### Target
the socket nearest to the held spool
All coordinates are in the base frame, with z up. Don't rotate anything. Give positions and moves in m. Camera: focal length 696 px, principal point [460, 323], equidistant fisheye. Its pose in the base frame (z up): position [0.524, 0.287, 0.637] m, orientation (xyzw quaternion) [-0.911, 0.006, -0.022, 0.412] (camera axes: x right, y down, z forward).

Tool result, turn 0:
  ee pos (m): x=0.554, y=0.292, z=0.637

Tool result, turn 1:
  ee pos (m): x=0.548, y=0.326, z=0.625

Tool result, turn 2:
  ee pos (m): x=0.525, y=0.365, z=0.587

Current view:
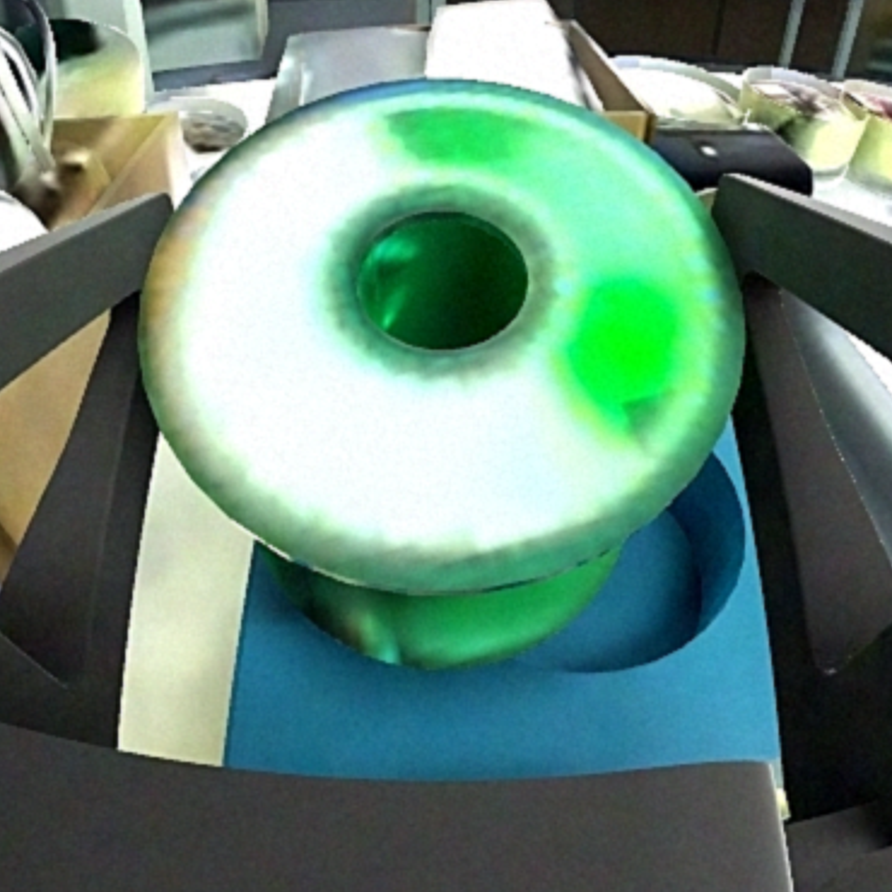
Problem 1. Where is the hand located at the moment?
x=0.525, y=0.365, z=0.587
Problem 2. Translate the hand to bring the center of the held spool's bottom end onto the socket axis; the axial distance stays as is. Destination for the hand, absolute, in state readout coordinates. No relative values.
x=0.557, y=0.366, z=0.587
